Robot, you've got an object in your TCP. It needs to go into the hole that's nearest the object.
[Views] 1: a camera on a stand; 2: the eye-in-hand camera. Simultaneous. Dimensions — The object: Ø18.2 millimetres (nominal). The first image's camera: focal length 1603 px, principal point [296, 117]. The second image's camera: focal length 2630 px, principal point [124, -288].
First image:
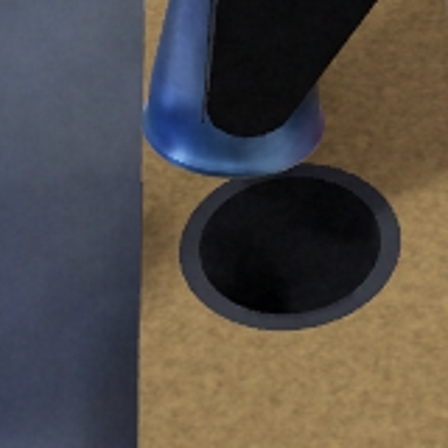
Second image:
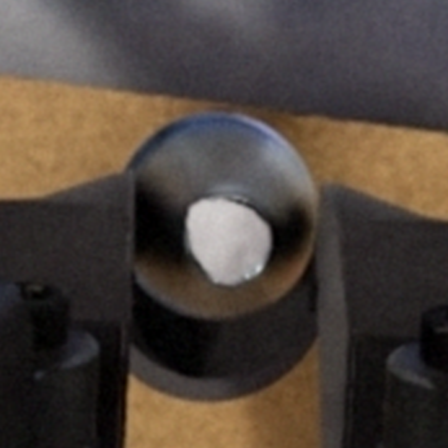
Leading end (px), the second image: [215, 215]
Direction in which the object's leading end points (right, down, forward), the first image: [-0.05, 0.81, 0.58]
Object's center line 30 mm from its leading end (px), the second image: [229, 239]
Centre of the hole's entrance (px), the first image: [289, 242]
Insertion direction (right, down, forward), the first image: [0.08, 0.72, 0.69]
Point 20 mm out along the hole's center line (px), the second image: [187, 257]
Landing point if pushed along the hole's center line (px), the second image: [230, 231]
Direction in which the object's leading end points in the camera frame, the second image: [0.00, 0.13, 0.99]

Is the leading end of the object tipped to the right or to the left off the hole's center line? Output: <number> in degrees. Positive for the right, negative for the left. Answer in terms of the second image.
-7

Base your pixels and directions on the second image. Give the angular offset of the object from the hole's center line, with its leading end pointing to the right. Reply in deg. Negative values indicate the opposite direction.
-7
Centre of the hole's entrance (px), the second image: [207, 273]
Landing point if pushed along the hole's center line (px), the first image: [250, 235]
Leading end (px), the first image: [233, 123]

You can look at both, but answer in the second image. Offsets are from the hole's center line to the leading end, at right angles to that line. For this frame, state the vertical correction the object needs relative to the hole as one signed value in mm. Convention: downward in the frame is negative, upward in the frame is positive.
-4 mm

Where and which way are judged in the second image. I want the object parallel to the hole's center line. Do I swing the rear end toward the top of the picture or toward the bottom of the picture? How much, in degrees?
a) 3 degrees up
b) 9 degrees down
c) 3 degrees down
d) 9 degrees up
d

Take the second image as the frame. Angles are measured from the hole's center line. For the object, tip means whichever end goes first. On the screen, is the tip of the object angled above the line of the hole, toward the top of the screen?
Yes

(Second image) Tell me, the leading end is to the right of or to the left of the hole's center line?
Right

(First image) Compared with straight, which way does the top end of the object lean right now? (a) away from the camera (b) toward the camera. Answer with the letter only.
a

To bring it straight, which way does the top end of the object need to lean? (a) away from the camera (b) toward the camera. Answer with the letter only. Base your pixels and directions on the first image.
b
